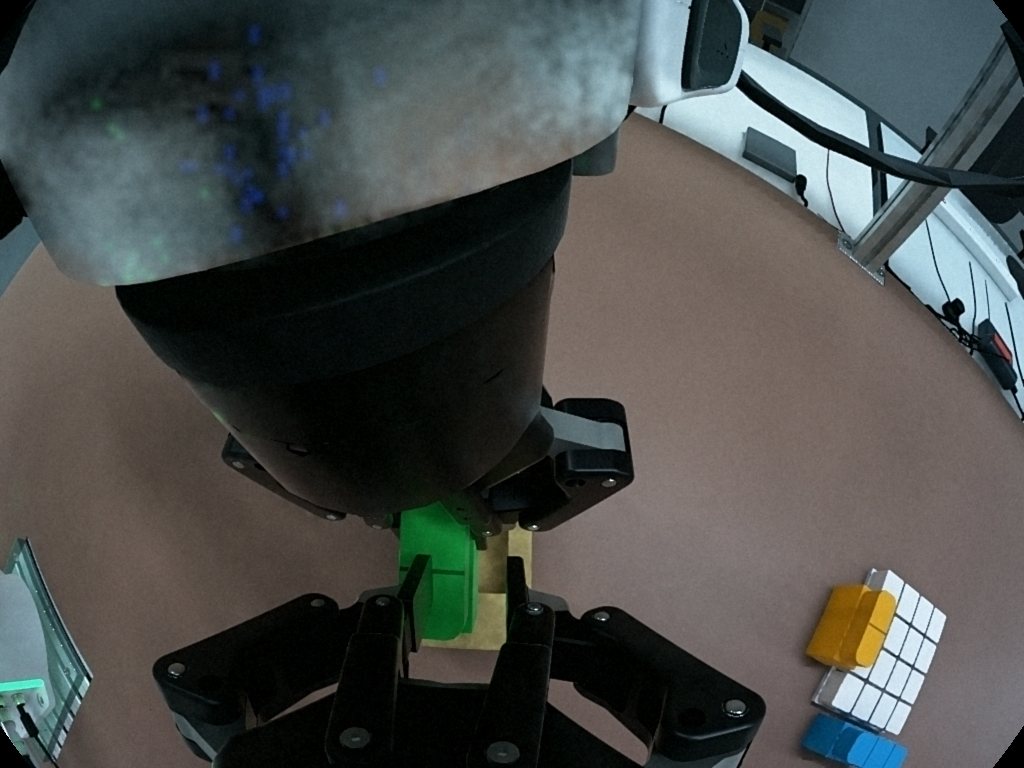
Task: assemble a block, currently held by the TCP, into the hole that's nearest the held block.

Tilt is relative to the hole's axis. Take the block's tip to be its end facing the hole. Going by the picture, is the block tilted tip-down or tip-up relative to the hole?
tip-up
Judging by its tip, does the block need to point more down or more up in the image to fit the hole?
down
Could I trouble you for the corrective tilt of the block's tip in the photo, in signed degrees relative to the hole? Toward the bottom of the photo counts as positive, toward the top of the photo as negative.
+5.4°
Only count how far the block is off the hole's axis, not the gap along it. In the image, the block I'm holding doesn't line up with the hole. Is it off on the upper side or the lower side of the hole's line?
lower
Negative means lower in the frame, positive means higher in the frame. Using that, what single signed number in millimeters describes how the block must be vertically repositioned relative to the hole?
+11 mm
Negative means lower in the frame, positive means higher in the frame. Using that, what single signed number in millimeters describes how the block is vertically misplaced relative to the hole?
-11 mm
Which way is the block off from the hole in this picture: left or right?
left
